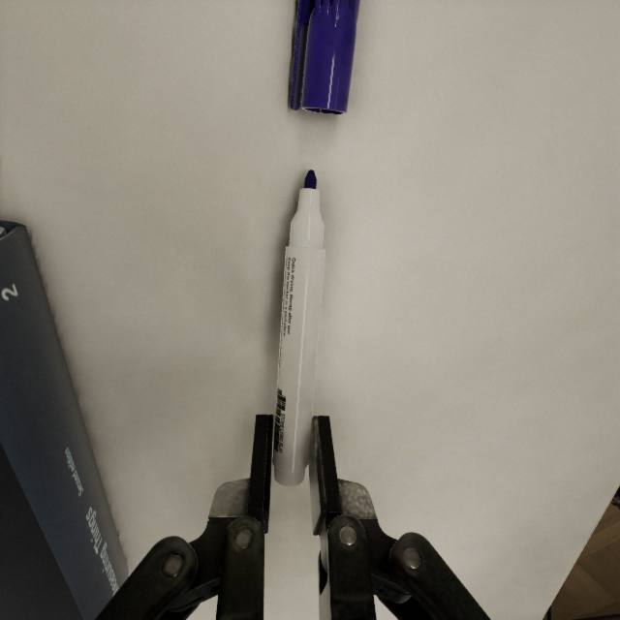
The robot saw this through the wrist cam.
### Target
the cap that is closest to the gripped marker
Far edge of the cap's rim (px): (323, 112)
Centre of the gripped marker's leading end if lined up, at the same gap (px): (317, 170)

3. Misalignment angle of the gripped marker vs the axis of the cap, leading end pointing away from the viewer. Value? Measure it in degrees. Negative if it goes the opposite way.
18

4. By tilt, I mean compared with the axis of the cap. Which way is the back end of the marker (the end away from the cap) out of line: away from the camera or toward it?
Toward it
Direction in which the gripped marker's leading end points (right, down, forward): [0.07, -0.99, -0.13]
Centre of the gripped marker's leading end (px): (311, 169)

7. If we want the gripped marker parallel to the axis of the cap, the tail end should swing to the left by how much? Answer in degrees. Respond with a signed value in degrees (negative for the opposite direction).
2

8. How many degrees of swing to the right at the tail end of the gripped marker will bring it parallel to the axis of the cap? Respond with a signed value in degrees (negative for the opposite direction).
-2
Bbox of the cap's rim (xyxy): [304, 108, 343, 113]
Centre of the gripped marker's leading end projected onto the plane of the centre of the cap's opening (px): (317, 110)
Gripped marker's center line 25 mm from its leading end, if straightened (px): (304, 237)
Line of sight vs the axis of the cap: 85 deg

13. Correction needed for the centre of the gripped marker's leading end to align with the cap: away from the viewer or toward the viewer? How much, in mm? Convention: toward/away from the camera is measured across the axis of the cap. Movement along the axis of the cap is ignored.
Can't tell exactly from this view: somewhere between 11.0 mm toward and 4.0 mm away. I'd look again from closer, or from another side.

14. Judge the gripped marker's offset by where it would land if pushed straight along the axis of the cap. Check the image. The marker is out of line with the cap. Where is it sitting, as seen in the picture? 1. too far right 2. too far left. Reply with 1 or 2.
2

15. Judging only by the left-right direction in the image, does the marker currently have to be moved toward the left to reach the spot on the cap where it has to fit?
No
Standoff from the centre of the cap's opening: 18.7 mm
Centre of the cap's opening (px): (324, 111)
